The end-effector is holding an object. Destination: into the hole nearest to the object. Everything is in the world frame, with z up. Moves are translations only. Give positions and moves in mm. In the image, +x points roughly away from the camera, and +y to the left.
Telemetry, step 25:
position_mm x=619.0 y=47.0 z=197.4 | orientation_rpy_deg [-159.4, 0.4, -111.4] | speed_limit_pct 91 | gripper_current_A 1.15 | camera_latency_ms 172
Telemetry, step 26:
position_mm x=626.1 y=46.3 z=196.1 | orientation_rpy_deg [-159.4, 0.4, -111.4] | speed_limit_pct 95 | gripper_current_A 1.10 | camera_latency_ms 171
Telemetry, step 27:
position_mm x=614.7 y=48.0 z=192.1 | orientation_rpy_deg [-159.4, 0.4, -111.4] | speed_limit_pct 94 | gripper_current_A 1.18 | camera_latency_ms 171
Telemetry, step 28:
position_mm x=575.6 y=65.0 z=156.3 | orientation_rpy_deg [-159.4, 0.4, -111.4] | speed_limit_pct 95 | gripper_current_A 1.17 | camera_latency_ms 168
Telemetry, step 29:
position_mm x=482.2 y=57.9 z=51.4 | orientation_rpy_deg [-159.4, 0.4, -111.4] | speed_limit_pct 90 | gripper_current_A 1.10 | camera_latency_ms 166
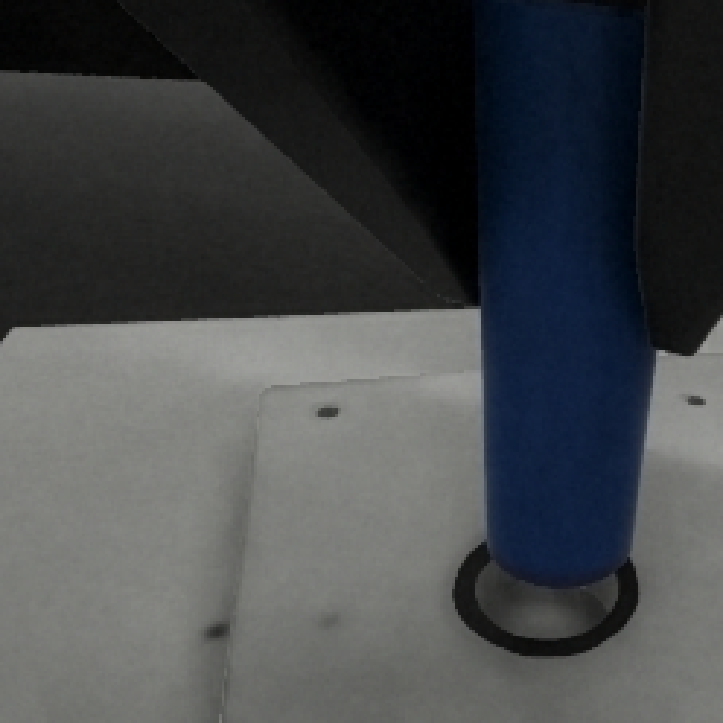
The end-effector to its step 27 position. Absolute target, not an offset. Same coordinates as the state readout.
x=614.7 y=48.0 z=192.1
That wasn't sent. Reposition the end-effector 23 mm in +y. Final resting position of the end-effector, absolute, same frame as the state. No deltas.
x=482.2 y=80.9 z=51.4
